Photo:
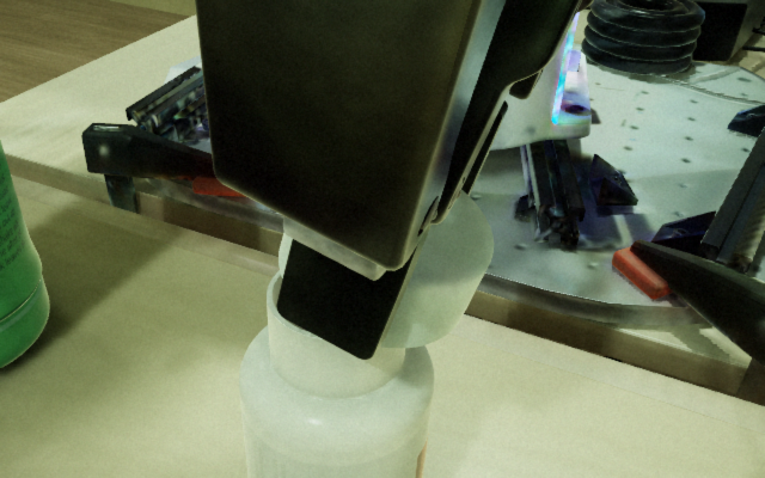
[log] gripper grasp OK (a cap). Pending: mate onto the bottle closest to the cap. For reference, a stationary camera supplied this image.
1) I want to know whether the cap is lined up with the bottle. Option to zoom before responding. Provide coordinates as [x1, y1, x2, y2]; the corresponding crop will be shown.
[180, 78, 580, 478]
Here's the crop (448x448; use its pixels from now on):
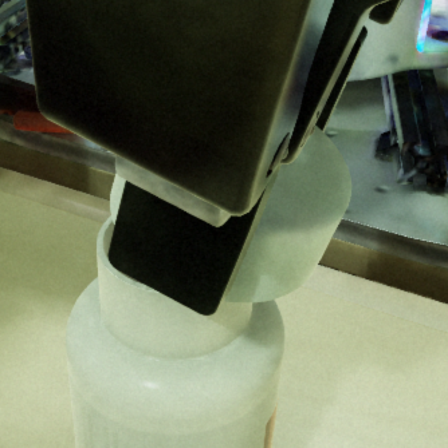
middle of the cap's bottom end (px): (217, 218)
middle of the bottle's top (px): (177, 239)
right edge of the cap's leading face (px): (319, 240)
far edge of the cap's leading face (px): (219, 152)
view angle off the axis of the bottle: 51°
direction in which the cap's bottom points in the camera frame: [-0.29, 0.74, 0.61]
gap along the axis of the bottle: 8.1 mm
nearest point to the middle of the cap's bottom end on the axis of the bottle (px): (177, 208)
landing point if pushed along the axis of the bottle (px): (216, 249)

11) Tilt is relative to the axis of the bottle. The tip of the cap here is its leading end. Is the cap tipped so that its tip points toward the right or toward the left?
Its tip points toward the left.

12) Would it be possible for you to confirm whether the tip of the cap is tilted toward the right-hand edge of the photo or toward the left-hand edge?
It is tilted toward the left-hand edge.

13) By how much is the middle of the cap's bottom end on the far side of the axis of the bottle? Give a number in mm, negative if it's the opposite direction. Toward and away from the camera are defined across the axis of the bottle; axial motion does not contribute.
-3.1

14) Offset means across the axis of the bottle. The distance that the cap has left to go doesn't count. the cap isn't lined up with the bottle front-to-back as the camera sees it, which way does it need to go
back, away from the camera

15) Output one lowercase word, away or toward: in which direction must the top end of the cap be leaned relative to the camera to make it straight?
away
